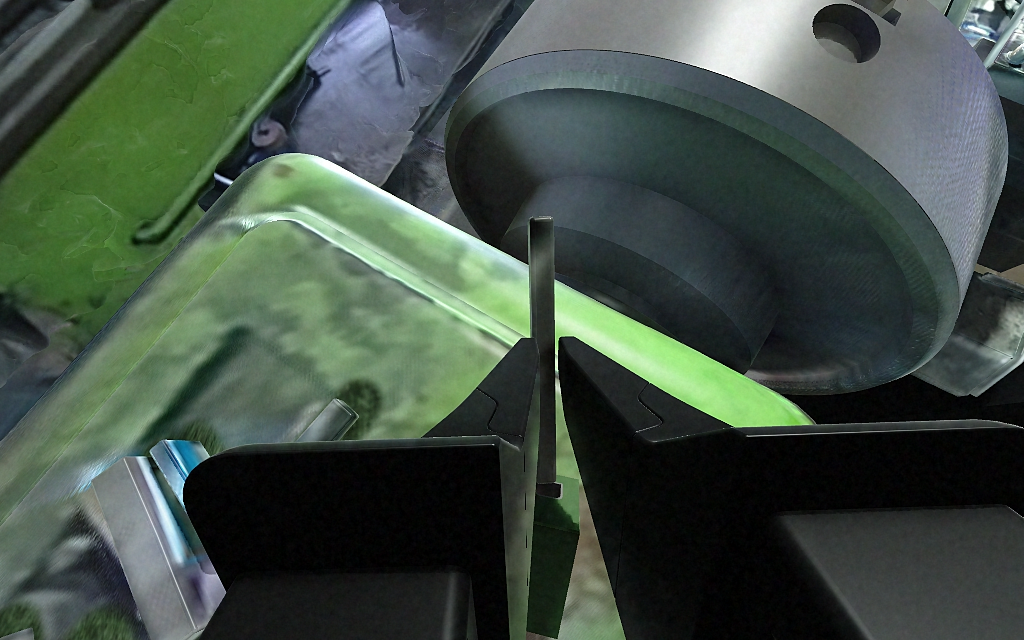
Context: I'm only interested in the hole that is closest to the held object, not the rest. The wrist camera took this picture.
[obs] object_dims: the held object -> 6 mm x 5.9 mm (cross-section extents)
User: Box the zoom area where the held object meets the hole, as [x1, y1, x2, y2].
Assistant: [450, 370, 620, 540]
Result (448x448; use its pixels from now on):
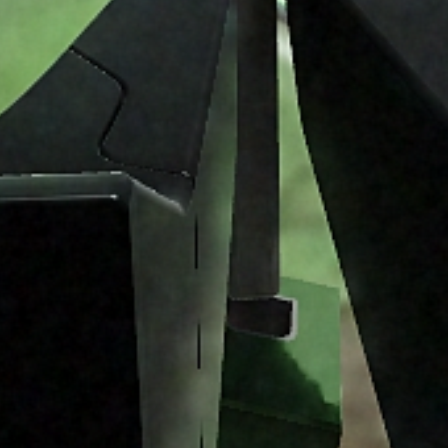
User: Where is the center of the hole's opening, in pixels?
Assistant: [260, 313]
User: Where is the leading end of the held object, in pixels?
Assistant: [251, 287]
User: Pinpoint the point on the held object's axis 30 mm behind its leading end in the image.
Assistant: [246, 30]
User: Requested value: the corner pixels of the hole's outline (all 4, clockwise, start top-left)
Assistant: [231, 288], [292, 301], [290, 339], [226, 325]
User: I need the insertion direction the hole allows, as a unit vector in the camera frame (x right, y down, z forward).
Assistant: [-0.14, 0.96, 0.23]
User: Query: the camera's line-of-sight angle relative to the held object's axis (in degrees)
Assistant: 55.2°
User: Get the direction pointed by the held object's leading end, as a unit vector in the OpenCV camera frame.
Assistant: [0.03, 0.97, 0.24]
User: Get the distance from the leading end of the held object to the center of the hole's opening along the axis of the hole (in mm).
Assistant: 1 mm
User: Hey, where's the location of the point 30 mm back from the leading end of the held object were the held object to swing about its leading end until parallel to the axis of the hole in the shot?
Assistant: [297, 32]
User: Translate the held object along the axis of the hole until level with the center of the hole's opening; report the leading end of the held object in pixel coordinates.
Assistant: [250, 291]
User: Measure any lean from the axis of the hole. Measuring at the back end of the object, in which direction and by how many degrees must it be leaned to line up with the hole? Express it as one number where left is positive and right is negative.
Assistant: -9.8°
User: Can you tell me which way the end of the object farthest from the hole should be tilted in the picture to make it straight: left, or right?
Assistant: Right
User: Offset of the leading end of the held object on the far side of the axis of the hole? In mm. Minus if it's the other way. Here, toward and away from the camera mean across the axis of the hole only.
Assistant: +3
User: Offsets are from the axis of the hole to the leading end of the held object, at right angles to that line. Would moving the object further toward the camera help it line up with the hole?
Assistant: Yes
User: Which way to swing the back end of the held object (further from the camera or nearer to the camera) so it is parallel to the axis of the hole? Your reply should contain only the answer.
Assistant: Further
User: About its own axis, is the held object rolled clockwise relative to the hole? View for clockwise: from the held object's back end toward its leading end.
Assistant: No
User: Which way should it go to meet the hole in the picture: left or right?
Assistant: Right
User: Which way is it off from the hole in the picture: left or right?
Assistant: Left
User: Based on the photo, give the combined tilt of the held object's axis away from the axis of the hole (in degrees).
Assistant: 10.1°
